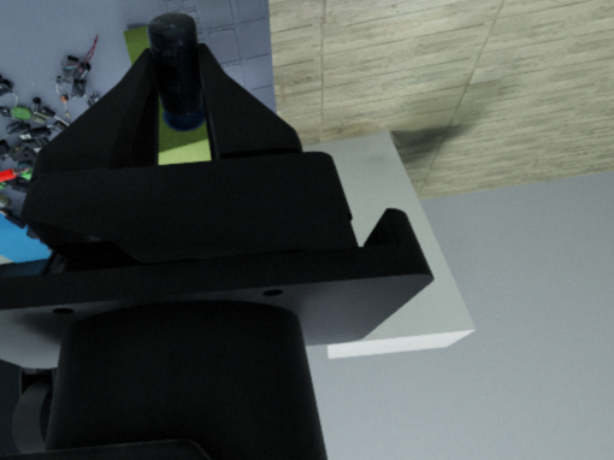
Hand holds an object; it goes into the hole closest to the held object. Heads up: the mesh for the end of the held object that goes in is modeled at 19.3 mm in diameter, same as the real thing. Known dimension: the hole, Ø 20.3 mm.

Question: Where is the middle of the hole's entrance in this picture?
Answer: (185, 113)

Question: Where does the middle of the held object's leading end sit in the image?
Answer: (182, 103)

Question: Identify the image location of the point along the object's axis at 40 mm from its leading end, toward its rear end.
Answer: (170, 23)

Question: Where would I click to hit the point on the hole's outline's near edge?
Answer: (187, 129)

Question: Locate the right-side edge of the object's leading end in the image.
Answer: (203, 100)

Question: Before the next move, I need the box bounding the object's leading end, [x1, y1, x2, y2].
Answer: [162, 90, 203, 117]

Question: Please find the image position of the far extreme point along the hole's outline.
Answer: (183, 98)

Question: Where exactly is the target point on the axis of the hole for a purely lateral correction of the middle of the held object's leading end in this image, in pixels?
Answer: (181, 86)

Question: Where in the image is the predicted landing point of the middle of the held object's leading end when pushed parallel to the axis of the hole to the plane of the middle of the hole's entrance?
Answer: (187, 130)

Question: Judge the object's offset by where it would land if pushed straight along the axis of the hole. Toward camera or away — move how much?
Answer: 10.7 mm away from the camera.

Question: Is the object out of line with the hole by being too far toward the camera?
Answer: Yes

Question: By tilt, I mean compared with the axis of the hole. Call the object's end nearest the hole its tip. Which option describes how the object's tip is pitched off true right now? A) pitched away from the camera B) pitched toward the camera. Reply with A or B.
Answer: B

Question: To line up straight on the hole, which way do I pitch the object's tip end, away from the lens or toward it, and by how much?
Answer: Away from the lens, 10.9°
